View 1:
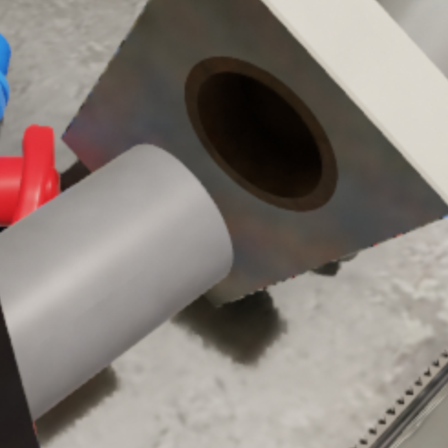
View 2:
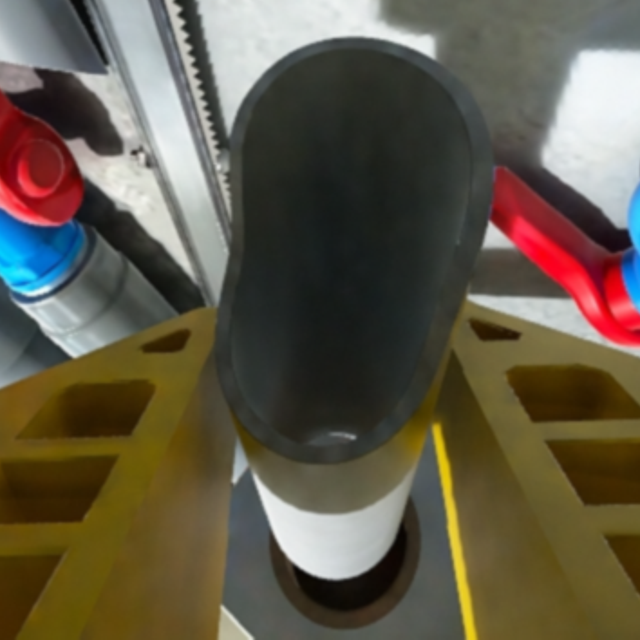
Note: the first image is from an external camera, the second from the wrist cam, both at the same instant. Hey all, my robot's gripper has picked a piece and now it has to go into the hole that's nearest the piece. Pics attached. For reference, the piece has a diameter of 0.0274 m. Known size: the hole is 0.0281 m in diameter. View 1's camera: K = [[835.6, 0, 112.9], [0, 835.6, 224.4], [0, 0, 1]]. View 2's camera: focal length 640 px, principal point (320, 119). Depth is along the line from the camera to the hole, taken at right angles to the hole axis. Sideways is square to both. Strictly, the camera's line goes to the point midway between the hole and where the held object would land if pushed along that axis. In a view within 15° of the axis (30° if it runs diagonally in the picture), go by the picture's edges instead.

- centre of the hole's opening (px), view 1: (256, 137)
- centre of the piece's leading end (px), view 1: (178, 212)
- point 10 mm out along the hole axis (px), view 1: (221, 170)
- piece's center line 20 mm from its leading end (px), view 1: (87, 275)
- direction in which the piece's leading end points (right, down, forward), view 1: [0.77, -0.53, 0.35]
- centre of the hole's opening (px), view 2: (344, 533)
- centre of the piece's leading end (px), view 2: (334, 497)
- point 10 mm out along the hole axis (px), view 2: (338, 520)
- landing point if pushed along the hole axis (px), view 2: (346, 529)
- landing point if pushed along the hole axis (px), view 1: (254, 139)
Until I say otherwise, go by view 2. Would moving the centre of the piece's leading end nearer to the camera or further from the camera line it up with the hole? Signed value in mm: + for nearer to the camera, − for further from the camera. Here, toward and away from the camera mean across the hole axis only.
+0.6
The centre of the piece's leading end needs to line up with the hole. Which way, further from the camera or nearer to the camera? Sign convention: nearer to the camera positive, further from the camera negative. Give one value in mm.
+0.6
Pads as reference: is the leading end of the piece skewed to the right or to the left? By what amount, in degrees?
1° left
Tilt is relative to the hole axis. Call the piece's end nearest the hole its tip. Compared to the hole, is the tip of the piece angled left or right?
Left.
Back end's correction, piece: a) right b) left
b
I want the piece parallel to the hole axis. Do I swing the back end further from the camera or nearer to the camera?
further
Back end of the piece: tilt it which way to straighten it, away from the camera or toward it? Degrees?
Away from the camera, 6°
